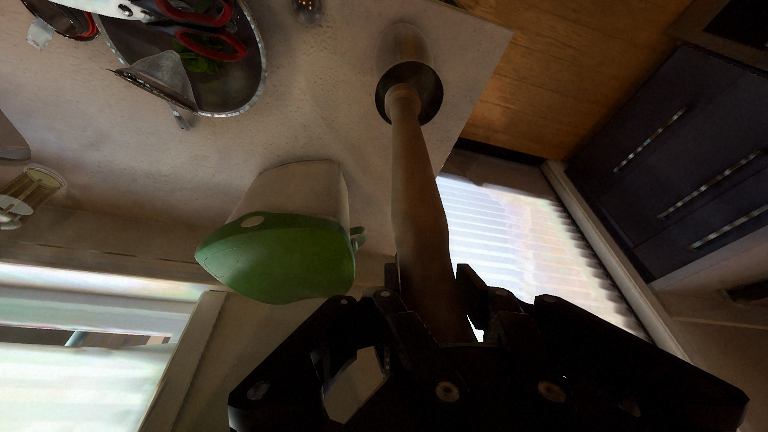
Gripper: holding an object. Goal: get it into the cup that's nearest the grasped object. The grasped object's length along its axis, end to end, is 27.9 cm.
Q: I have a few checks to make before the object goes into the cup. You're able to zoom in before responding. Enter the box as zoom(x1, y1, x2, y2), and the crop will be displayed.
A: zoom(330, 20, 490, 180)
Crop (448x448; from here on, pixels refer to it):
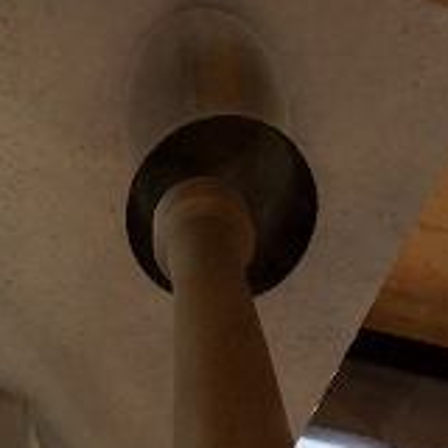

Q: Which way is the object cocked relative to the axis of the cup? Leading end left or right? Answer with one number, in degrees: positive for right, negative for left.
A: 0

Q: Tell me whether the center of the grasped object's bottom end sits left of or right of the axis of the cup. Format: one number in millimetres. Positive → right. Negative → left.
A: -9.0

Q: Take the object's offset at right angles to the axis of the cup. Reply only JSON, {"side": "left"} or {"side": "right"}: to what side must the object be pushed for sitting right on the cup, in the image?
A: {"side": "right"}

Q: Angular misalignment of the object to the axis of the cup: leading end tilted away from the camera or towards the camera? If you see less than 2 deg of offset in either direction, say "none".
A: none

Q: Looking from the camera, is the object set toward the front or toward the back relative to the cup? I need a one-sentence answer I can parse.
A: It is set toward the front.

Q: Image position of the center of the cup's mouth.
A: (221, 217)

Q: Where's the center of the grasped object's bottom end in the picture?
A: (200, 223)

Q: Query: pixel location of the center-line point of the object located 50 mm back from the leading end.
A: (209, 286)

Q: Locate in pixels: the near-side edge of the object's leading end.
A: (192, 175)

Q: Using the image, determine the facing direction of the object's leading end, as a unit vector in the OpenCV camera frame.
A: [-0.02, -0.75, 0.66]

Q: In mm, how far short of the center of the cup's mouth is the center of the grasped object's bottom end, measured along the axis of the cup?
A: Unclear at this size: roughly 0 to 30 mm. A closer look would settle it.

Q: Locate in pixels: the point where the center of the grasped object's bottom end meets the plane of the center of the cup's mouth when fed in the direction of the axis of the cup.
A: (199, 215)
